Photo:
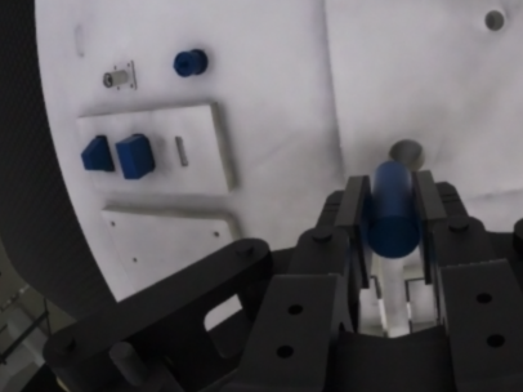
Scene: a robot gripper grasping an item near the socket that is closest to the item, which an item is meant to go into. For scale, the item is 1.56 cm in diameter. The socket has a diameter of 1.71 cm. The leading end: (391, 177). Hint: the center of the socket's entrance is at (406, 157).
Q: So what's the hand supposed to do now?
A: Swing the item's tail end 2 degrees away from the viewer, pivoting on its leading end. Shift the item 7 mm to the right and 3 mm toward the viewer. Then guide it straight in.

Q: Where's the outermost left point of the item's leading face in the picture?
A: (373, 179)

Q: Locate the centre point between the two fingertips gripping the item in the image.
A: (392, 206)

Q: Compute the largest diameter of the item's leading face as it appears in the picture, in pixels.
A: 37 px

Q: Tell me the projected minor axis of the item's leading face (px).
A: 33 px

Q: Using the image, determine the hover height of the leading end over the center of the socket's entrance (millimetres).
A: 15 mm

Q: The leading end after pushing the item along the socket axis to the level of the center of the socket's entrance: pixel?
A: (391, 164)

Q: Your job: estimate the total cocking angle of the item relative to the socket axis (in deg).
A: 2 degrees
